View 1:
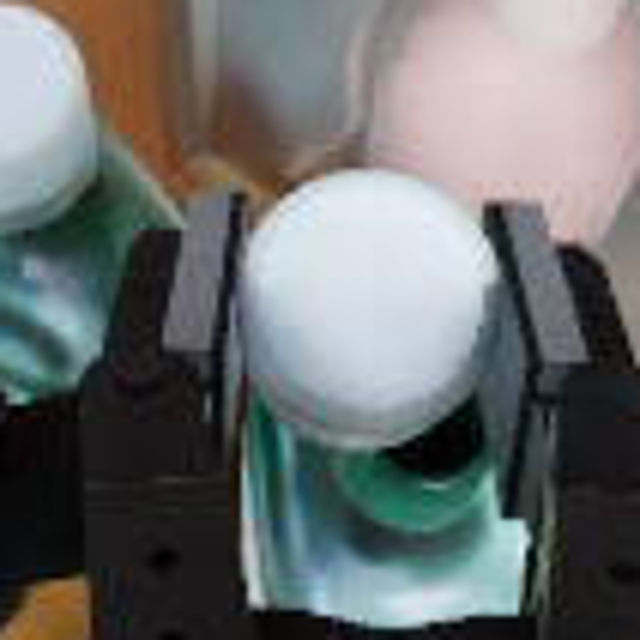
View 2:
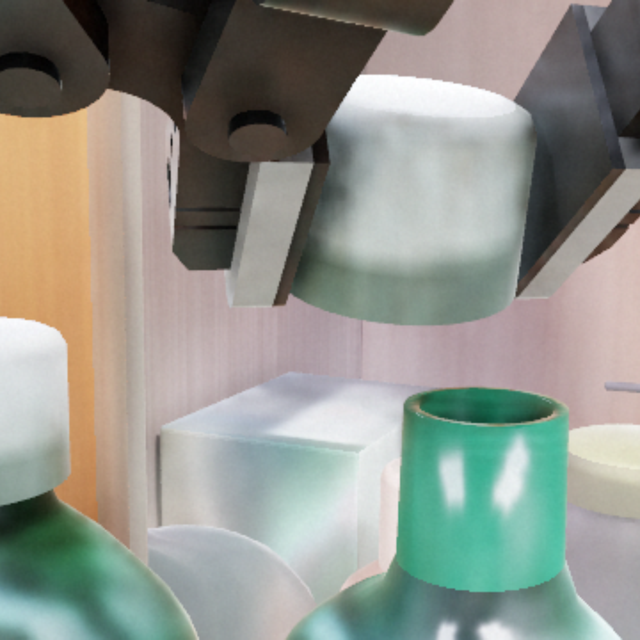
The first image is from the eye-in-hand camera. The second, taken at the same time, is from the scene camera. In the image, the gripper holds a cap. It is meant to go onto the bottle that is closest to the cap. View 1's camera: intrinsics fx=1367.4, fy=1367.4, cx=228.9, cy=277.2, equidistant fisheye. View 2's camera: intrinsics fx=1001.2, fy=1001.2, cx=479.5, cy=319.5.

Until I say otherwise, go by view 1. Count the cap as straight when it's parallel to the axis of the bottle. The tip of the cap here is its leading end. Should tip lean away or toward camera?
toward
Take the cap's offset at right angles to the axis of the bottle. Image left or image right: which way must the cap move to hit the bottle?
Image right
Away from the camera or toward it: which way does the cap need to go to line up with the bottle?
toward
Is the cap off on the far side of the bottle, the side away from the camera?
Yes
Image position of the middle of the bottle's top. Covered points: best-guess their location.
x=429, y=412
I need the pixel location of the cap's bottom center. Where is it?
x=358, y=330
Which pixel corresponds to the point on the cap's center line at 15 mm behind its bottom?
x=366, y=310
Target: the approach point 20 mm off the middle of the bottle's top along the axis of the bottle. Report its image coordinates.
x=448, y=360
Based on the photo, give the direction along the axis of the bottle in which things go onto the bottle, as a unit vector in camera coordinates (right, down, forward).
[0.01, 0.42, 0.91]
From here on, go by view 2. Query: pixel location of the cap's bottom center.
x=397, y=278
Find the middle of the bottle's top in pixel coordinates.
x=486, y=405
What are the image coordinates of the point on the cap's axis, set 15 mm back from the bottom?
x=407, y=166
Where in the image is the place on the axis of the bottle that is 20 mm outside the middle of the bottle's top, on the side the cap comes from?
x=492, y=255
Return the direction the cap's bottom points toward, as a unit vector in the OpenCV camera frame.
[-0.12, 0.92, 0.38]
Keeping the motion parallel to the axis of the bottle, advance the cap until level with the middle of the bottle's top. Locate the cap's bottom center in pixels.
x=394, y=401
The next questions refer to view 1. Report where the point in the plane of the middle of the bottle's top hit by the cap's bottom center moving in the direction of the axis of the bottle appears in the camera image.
x=349, y=375
